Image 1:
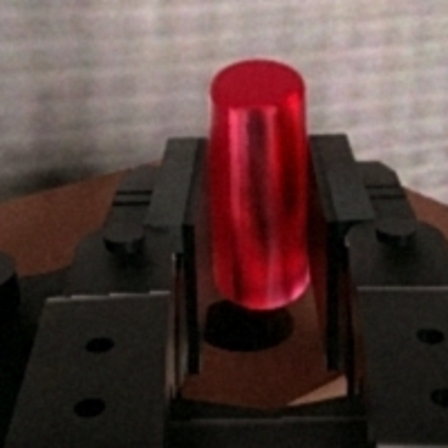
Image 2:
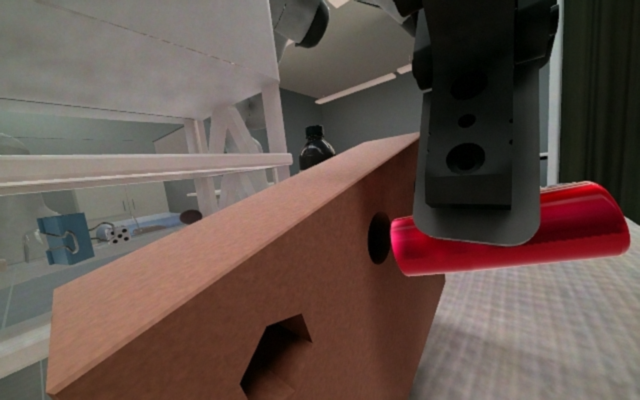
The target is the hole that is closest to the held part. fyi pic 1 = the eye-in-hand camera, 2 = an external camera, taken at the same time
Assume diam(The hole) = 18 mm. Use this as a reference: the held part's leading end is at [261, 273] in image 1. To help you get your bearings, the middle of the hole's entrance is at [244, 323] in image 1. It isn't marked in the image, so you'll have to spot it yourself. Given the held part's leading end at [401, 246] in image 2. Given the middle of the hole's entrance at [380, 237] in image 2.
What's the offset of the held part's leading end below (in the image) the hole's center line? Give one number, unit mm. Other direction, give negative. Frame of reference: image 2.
2.0
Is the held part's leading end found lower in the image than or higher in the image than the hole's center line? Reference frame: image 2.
Lower
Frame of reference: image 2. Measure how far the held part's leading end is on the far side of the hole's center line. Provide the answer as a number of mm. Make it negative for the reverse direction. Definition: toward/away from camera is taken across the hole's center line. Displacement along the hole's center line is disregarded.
-3.2
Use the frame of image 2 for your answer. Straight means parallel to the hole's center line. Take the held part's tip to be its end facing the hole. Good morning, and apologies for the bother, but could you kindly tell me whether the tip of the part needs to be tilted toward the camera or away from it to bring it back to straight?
Away
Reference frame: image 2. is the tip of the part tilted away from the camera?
no
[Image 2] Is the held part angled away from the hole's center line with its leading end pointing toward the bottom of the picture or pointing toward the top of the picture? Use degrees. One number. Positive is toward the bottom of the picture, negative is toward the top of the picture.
16
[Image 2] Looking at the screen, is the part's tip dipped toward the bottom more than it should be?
Yes
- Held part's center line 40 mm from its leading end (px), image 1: [257, 87]
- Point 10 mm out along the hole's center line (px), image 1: [244, 272]
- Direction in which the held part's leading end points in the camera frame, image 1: [0.02, 0.86, 0.51]
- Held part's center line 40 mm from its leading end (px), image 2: [598, 217]
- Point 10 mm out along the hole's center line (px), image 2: [410, 241]
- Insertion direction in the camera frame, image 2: [-0.76, 0.00, 0.65]
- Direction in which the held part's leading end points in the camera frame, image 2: [-0.79, 0.26, 0.56]
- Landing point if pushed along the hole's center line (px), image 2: [375, 242]
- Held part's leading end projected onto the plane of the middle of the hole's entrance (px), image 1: [261, 316]
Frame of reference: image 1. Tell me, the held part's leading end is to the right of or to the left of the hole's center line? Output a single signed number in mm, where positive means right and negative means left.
3.1
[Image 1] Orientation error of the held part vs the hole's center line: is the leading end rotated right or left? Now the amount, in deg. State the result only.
Right, 1°
